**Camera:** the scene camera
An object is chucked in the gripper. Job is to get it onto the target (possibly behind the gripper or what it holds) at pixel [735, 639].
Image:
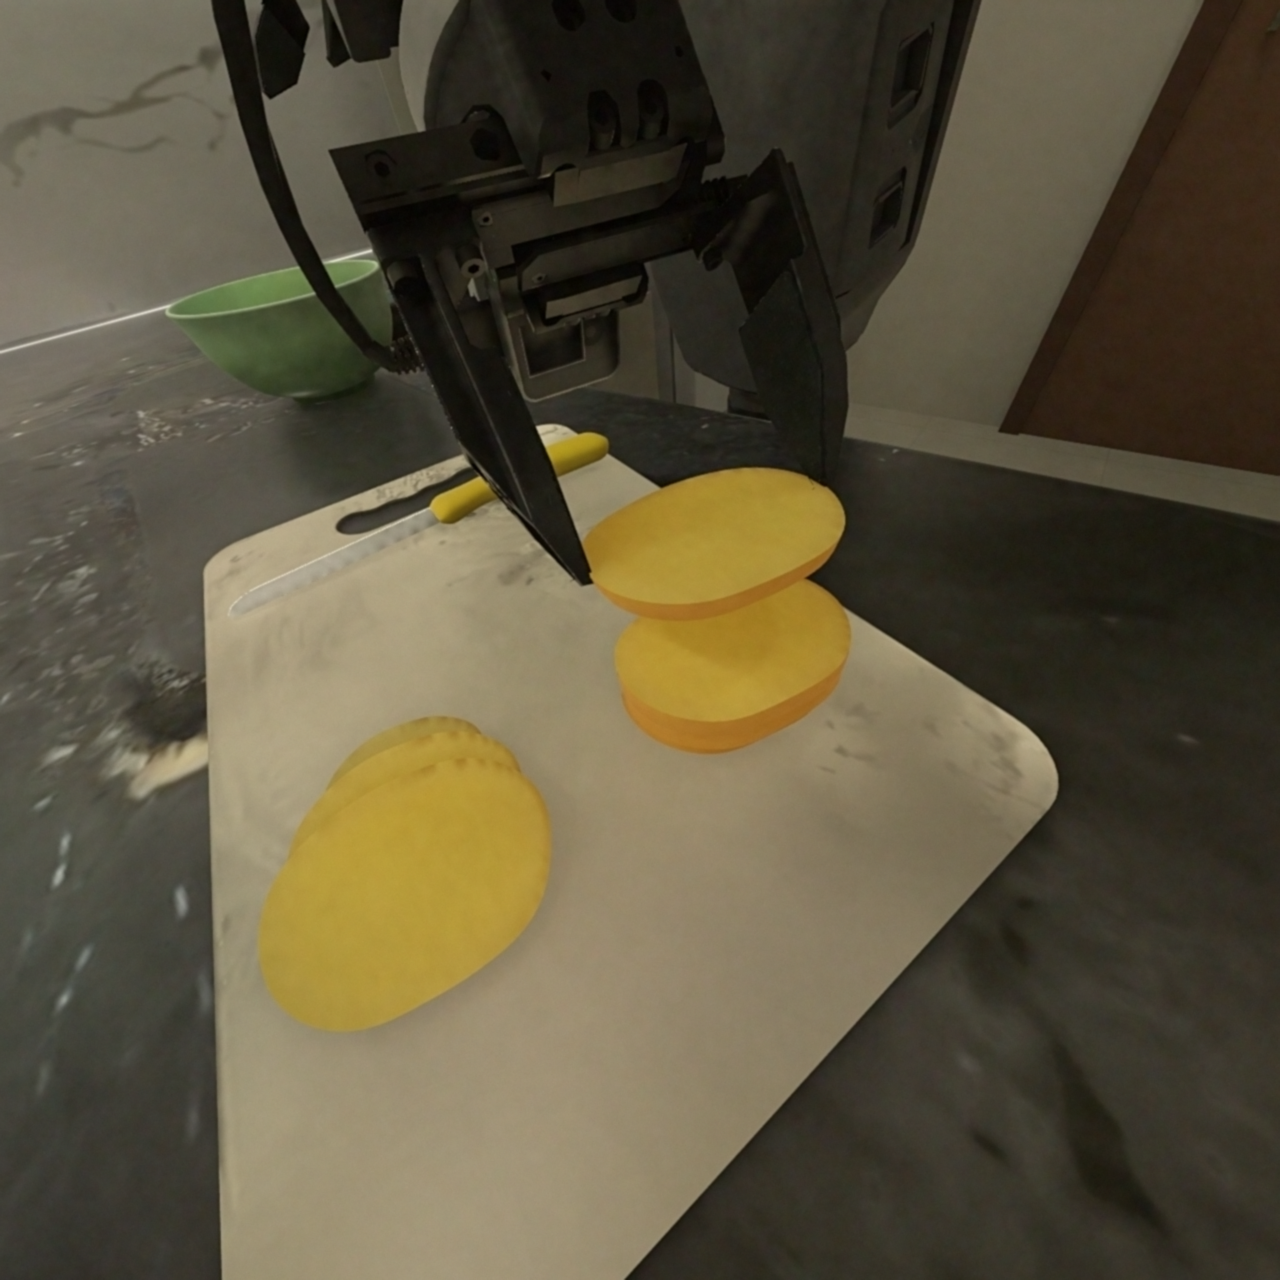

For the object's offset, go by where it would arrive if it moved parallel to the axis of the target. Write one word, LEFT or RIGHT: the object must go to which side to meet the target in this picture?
RIGHT

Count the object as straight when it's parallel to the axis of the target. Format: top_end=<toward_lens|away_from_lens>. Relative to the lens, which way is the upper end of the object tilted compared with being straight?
top_end=away_from_lens

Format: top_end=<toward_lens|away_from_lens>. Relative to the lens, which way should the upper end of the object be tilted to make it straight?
top_end=toward_lens

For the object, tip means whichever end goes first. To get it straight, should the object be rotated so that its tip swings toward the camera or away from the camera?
Away from the camera

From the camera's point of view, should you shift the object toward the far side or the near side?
The near side

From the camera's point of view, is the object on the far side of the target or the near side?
The far side

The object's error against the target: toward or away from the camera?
Away
